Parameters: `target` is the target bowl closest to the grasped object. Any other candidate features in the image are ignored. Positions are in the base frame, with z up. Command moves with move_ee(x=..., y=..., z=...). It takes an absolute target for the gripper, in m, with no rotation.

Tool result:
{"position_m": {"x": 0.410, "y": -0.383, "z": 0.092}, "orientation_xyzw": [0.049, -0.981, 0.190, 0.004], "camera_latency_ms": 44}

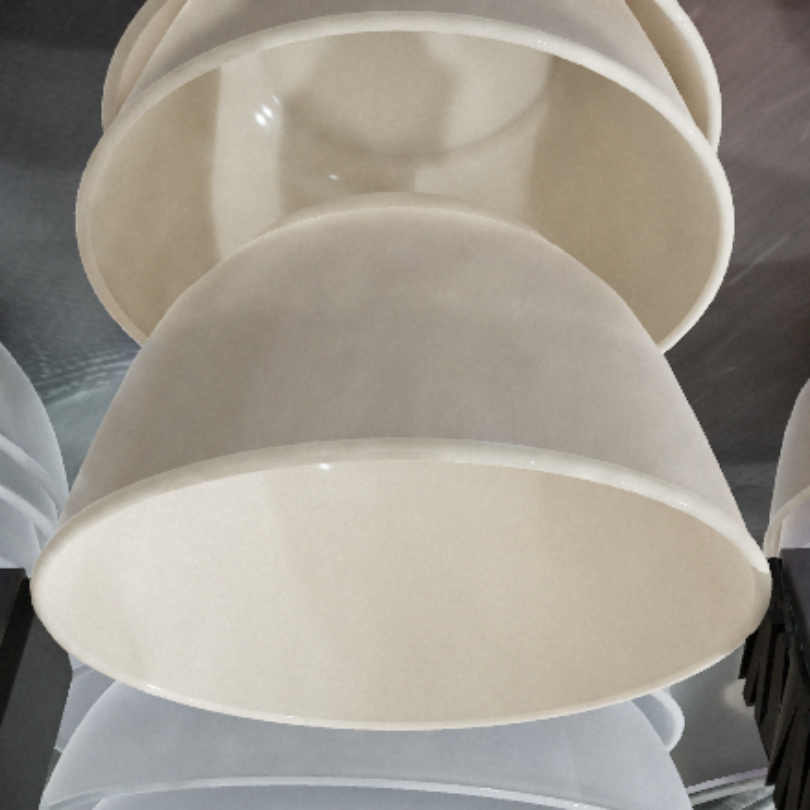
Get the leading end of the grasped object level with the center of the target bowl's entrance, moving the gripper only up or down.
move_ee(x=0.410, y=-0.383, z=0.090)
